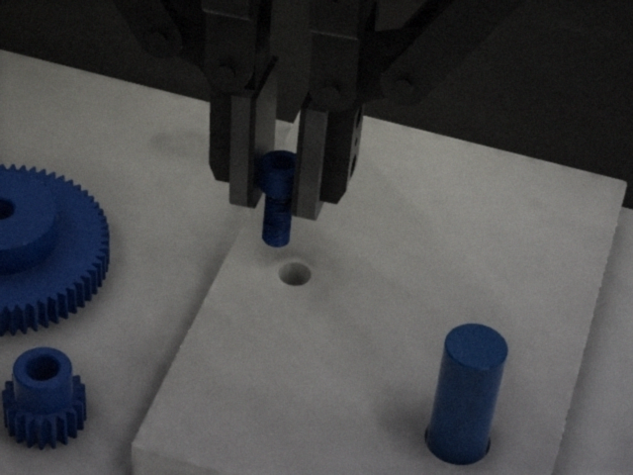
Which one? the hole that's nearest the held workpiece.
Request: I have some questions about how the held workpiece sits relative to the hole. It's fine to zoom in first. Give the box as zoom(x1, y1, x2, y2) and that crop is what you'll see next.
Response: zoom(190, 130, 380, 320)
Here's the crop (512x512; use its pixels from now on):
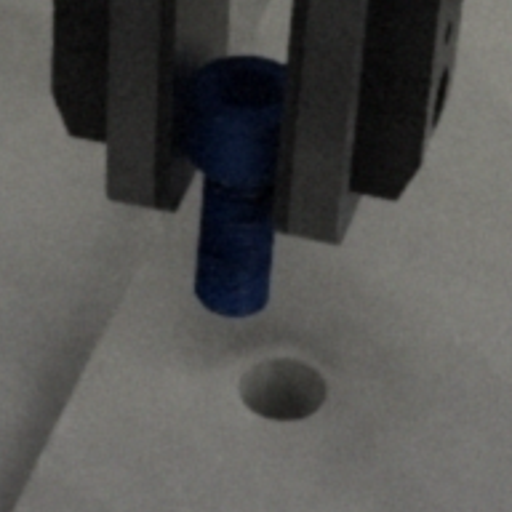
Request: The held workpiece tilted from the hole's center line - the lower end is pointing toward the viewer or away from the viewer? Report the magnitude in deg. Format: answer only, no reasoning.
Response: 5° toward
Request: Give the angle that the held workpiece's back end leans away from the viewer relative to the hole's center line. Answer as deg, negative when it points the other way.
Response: 5
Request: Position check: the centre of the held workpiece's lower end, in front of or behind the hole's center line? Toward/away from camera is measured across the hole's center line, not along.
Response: behind
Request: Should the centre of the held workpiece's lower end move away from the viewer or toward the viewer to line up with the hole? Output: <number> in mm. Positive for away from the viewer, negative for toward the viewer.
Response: -3.0
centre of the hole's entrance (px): (282, 387)
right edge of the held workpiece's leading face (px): (269, 298)
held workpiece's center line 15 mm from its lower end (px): (241, 180)
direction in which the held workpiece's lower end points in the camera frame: [-0.09, 0.78, 0.63]
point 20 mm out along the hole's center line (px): (295, 248)
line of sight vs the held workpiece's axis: 51°
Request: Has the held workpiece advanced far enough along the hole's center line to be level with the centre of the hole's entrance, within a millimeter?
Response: no
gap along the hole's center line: 10.0 mm
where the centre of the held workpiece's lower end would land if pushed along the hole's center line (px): (225, 363)
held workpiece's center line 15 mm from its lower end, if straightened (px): (239, 187)
